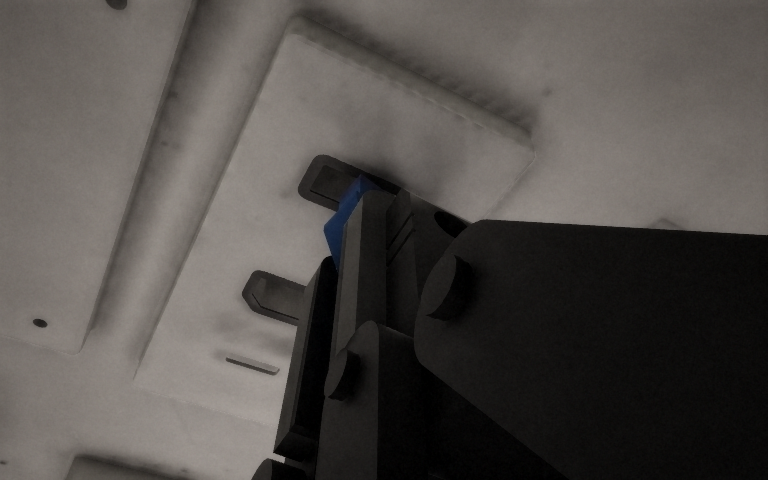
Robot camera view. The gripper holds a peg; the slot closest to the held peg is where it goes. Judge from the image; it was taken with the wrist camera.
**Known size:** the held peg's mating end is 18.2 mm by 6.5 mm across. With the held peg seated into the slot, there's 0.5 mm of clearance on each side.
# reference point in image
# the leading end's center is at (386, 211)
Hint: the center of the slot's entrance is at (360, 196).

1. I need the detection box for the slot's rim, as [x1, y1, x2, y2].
[308, 163, 412, 226]

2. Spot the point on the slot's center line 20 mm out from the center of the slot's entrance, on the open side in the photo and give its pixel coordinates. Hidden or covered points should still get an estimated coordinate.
(355, 268)

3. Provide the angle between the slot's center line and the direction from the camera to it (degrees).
39°

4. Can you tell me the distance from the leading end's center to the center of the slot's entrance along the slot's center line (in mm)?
3.9 mm

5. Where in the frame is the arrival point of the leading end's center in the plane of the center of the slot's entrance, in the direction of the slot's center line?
(387, 198)

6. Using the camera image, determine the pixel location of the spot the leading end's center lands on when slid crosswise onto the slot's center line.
(359, 209)

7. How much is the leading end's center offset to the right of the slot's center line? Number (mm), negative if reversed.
5.3

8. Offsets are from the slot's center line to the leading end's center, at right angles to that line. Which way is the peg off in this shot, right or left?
It's off to the right.

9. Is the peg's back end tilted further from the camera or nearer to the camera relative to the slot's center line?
nearer

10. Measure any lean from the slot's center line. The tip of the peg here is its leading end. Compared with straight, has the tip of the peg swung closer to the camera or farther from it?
farther

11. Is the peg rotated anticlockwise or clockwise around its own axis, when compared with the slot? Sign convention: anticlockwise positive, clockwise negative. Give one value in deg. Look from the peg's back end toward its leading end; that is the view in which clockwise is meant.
-11

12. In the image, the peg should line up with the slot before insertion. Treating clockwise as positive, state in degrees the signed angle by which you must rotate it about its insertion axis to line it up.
-11°
